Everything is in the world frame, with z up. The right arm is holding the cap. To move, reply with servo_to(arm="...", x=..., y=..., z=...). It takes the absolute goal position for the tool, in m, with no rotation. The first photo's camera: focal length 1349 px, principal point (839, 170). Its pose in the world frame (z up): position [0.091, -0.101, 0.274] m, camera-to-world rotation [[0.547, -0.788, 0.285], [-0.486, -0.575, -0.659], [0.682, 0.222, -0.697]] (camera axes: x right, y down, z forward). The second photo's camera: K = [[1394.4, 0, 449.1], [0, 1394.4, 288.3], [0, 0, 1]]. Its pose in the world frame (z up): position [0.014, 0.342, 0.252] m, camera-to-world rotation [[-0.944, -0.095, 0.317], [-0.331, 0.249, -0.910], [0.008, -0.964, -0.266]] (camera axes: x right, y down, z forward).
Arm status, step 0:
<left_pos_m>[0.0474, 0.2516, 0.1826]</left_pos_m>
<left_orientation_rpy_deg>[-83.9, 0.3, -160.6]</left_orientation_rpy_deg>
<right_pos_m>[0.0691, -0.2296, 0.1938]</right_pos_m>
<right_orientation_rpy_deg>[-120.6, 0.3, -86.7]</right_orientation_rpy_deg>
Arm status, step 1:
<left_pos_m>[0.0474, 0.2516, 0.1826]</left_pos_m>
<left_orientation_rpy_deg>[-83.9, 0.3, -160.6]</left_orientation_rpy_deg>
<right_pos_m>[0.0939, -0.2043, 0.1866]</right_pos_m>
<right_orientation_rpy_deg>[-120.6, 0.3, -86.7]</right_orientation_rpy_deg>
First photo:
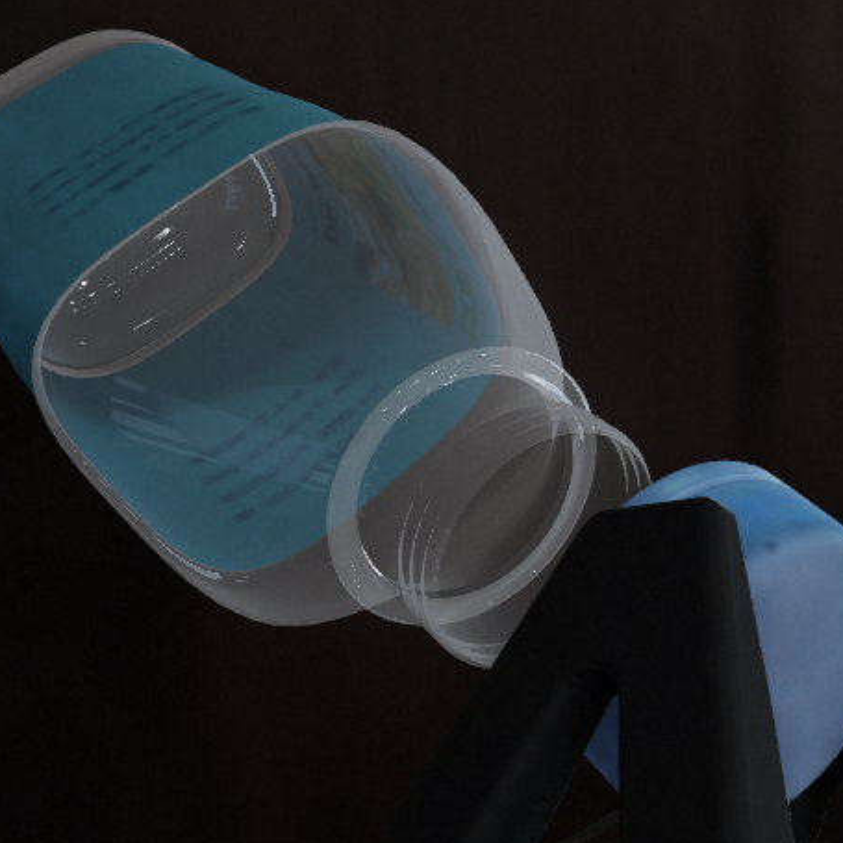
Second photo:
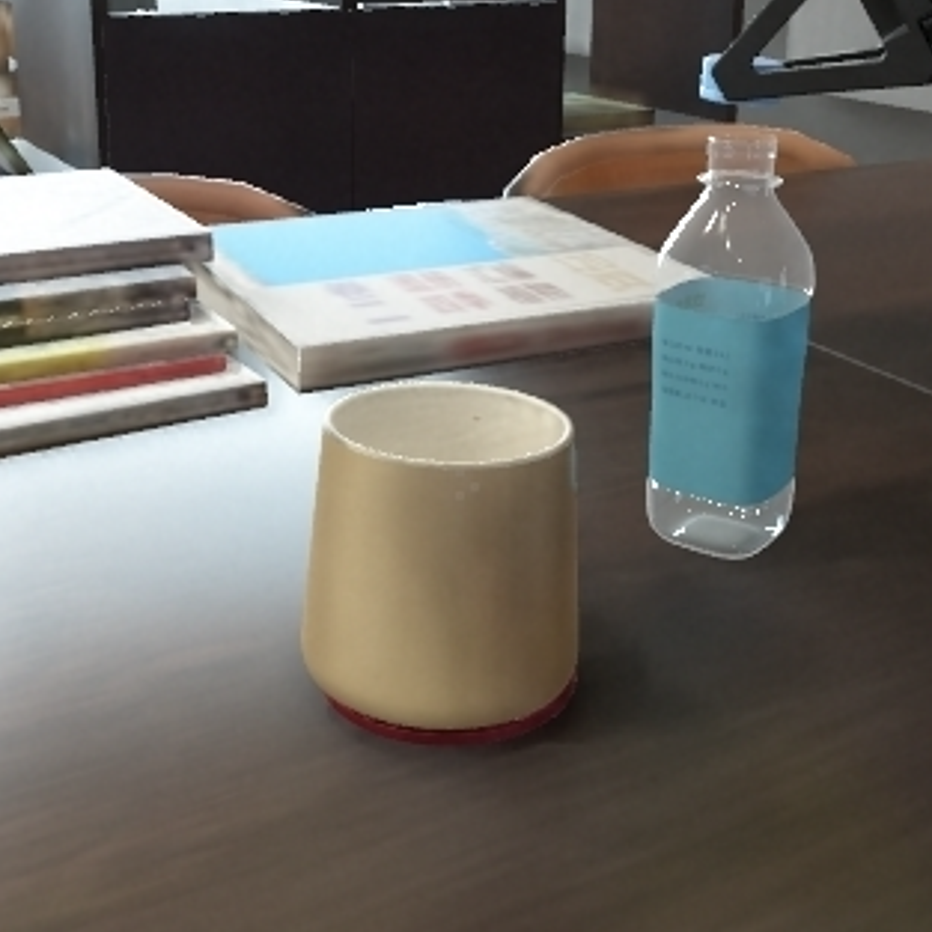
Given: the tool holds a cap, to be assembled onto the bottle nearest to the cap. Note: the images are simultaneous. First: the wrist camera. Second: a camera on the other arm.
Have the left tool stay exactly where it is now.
servo_to(arm="left", x=0.0474, y=0.2516, z=0.1826)
